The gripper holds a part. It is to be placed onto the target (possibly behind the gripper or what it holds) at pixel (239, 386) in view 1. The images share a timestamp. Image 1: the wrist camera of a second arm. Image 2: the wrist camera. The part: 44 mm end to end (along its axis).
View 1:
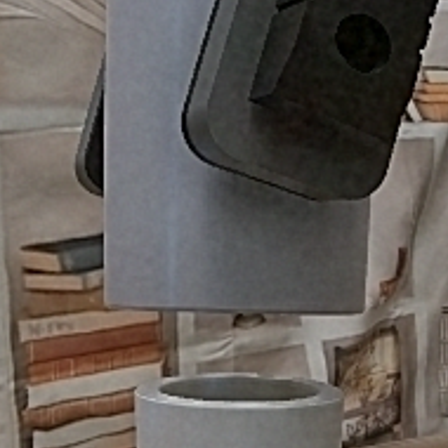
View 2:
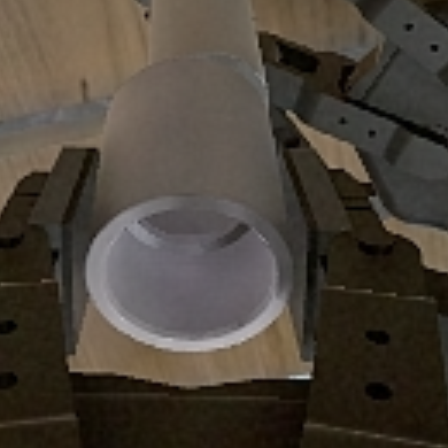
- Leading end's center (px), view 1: [234, 307]
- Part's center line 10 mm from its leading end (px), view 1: [236, 233]
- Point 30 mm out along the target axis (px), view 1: [239, 156]
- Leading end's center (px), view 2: [187, 128]
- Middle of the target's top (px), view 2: [207, 107]
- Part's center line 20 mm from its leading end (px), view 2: [188, 187]
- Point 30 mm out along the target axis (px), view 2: [213, 196]
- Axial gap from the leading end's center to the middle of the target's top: 10.2 mm
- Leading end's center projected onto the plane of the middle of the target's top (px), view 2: [186, 101]
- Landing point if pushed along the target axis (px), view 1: [234, 381]
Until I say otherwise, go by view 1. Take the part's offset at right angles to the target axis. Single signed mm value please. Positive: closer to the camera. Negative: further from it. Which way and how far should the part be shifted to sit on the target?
4.7
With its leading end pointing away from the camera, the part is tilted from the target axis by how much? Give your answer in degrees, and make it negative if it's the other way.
-1
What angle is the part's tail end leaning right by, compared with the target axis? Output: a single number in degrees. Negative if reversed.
1
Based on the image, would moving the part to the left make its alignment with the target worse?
Yes
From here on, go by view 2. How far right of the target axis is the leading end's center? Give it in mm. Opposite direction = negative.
-4.4
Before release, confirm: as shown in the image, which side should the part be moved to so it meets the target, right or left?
Right
